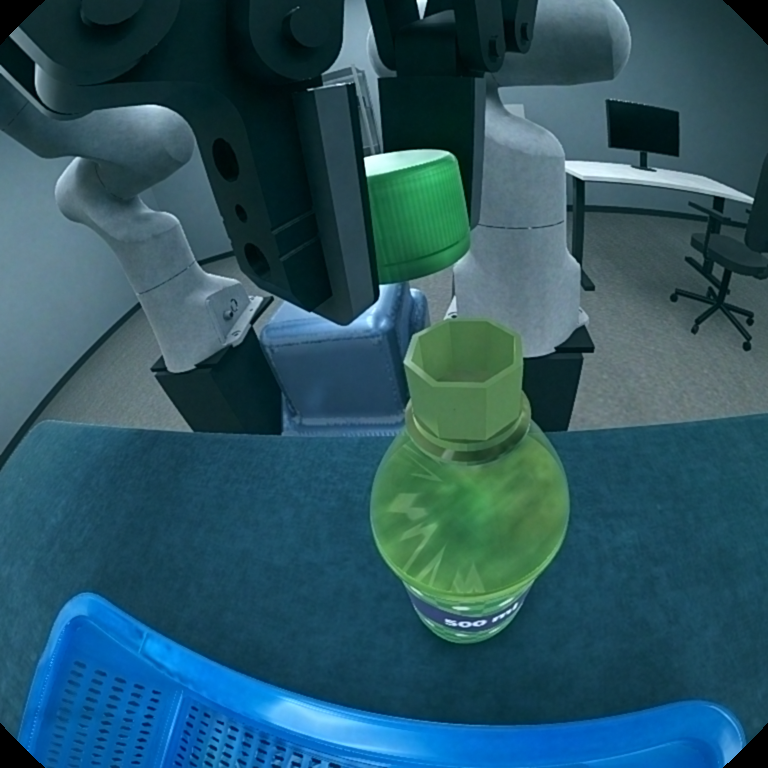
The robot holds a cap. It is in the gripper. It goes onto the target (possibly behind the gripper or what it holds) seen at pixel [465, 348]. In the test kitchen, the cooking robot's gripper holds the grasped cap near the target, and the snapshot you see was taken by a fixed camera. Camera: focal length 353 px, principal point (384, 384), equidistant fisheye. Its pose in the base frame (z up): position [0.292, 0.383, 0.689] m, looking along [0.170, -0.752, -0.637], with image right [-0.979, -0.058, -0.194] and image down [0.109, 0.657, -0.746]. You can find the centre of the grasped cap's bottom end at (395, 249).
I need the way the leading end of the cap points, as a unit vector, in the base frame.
[-0.01, -0.06, -1.00]

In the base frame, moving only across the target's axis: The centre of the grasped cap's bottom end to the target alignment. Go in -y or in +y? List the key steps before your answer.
Move right ≈ 11.2 mm, along [-1.00, -0.01, 0.00]
Move away from the camera ≈ -11.6 mm, along [0.01, -1.00, 0.00]
y: 11.2 × -0.01 + -11.6 × -1.0 = 11.5 mm
Answer: +y

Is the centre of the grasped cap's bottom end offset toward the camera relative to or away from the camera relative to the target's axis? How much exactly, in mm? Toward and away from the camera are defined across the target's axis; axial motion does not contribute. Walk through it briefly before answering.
Leading end at (395, 249), target at (465, 348)
Gap along the axis ≈ 18.7 mm
Pushed straight on, it lands at (409, 325)
Its miss has a component of 29.8 px away from the camera
Scale that way ≈ 2.57 px/mm
Offset = 29.8 / 2.57 = 11.6 mm
Answer: away, 11.6 mm

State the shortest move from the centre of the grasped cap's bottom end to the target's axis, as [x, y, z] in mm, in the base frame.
[-11.3, 11.5, 0.0]

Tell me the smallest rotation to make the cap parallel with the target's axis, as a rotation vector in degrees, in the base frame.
[3, 0, 0]

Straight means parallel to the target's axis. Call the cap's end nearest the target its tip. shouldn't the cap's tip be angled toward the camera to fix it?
yes

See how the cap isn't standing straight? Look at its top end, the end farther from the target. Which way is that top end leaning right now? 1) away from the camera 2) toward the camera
2

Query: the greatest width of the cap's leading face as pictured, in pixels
150 px

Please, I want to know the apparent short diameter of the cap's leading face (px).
57 px

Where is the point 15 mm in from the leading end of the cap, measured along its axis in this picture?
(380, 179)

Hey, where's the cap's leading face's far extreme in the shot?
(396, 226)

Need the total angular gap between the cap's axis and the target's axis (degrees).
4°
